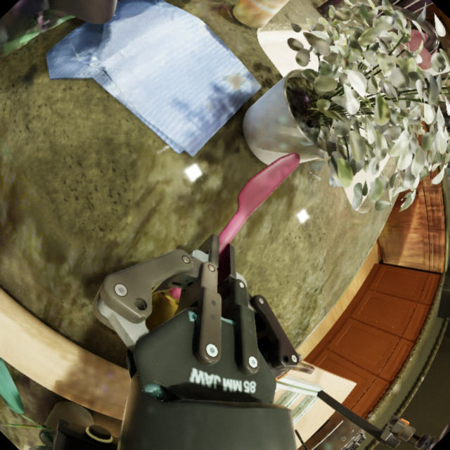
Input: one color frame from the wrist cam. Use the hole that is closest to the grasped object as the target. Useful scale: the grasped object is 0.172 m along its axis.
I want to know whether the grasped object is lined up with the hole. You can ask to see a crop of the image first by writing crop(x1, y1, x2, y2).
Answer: crop(120, 240, 220, 340)
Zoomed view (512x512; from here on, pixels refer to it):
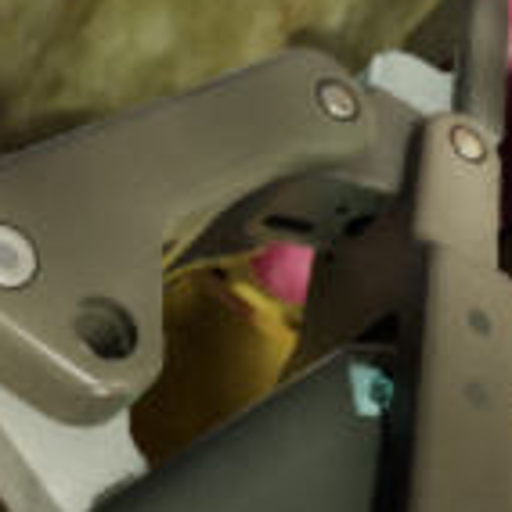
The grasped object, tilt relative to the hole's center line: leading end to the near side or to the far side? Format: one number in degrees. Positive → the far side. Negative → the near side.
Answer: 12.3
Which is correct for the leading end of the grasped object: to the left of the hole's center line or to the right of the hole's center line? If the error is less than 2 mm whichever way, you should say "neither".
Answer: neither
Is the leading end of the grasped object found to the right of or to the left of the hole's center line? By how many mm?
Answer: 0 mm
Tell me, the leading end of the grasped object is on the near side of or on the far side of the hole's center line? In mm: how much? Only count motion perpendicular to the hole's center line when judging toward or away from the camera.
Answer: Unclear from this view: probably between 7 mm to the near side and 7 mm to the far side. A closer look or another angle would help.
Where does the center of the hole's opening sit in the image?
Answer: (263,304)
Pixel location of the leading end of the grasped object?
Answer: (272,294)
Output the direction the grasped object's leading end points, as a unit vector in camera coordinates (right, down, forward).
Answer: [-0.63, 0.77, -0.02]
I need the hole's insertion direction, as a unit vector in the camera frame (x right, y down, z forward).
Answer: [-0.62, 0.75, -0.23]
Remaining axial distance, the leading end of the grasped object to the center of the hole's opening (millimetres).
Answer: 2 mm
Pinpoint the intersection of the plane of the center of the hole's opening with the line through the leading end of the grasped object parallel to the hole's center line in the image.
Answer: (264,304)
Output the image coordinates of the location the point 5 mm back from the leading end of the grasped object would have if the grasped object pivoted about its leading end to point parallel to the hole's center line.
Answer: (290,273)
